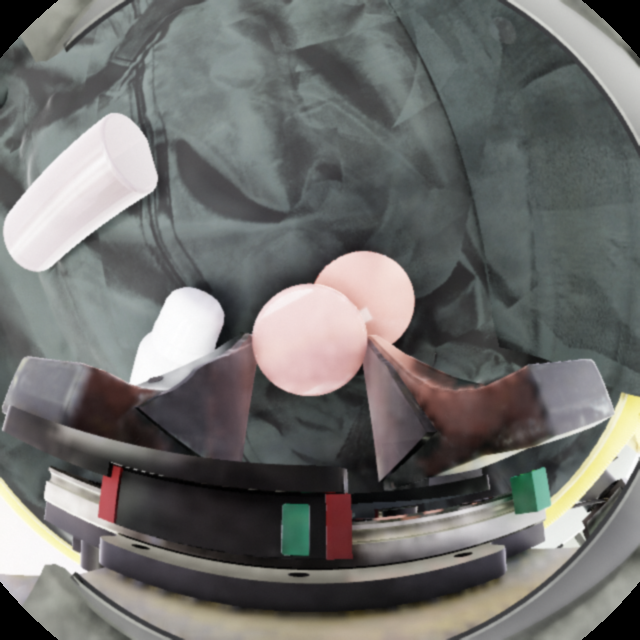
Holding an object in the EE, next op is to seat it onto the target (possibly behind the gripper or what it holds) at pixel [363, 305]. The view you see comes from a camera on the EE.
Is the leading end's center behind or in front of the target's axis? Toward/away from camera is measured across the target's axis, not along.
behind
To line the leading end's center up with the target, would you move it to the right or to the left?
right
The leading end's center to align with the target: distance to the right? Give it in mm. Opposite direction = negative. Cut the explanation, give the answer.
32
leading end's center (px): (309, 339)
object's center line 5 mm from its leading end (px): (309, 342)
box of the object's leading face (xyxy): [254, 284, 364, 389]
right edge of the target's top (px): (414, 291)
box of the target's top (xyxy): [309, 251, 414, 355]
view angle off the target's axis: 18°
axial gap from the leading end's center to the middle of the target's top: 8 mm
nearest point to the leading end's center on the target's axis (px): (366, 309)
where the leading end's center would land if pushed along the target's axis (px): (309, 334)
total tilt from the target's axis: 6°
